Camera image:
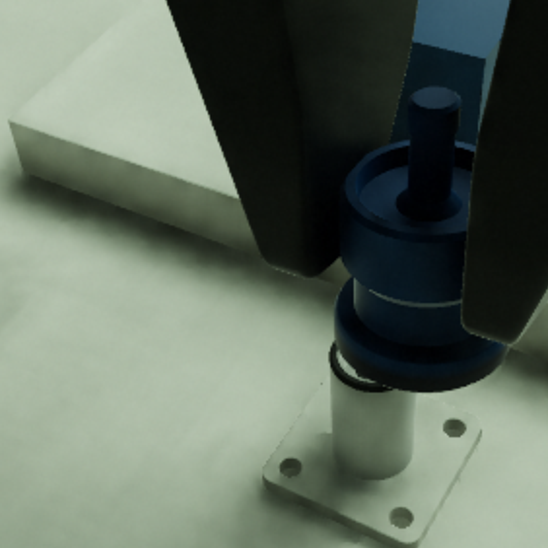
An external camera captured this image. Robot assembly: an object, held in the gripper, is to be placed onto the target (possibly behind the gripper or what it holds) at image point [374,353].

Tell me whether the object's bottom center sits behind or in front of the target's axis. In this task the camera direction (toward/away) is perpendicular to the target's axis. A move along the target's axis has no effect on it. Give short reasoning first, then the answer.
Bottom at (421, 335), target at (374, 353)
Gap along the axis ≈ 8.6 mm
Pushed straight on, it lands at (416, 399)
Its miss has a component of 44.1 px toward the viewer
Scale that way ≈ 8.48 px/mm
Offset = 44.1 / 8.48 = 5.2 mm
Final answer: in front
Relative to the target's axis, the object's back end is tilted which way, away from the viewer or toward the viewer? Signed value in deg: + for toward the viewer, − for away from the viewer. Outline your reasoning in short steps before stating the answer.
If it were straight, the object would be seen about 42° from end-on
It's seen about 48° from end-on
Its back end leans 48 - 42 = 6° away from the viewer, so its bottom points toward the viewer
Final answer: -6
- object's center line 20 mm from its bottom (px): (433, 124)
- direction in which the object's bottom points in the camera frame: [0.10, 0.73, 0.67]
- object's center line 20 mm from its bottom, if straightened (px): (434, 142)
